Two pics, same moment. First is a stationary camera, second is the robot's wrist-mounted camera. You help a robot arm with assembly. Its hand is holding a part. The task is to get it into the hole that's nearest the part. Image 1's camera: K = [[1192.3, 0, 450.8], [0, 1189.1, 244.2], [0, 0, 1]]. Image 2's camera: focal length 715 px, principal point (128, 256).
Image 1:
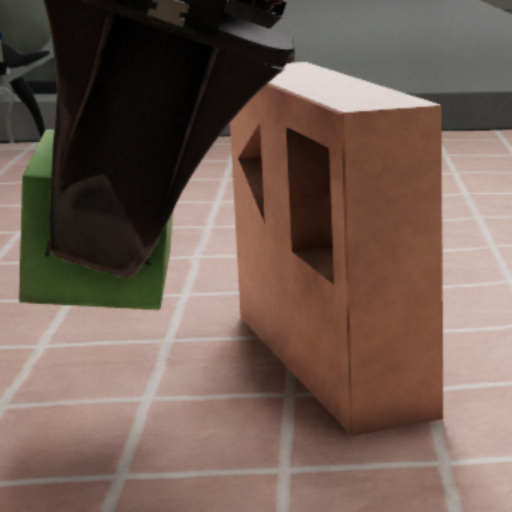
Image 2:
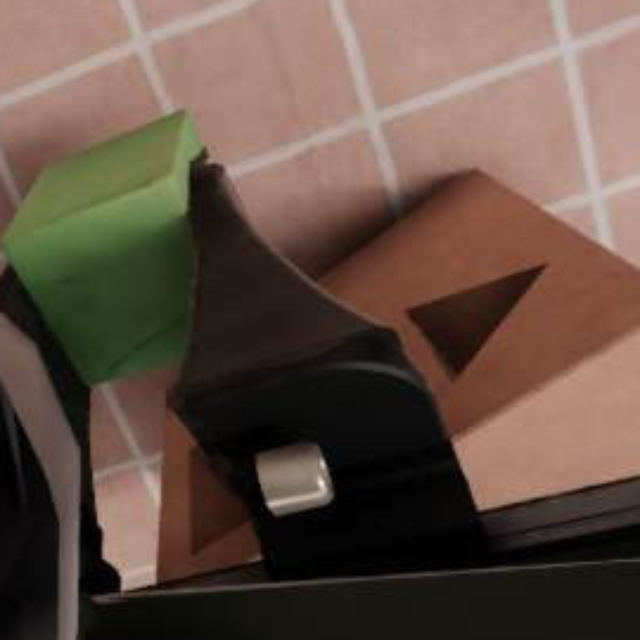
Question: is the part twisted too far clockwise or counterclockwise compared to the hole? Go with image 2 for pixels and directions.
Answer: clockwise
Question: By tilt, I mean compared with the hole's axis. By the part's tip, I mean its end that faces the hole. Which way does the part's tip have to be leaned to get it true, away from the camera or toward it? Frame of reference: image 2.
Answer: Toward
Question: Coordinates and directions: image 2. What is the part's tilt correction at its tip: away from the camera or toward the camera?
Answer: The tip needs 13° toward the camera.
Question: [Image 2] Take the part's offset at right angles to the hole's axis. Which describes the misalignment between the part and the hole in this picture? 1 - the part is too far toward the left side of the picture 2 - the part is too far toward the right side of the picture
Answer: 2
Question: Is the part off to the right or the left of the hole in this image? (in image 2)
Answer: The right
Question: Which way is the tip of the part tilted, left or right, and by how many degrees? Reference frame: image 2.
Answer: Left, 12 degrees
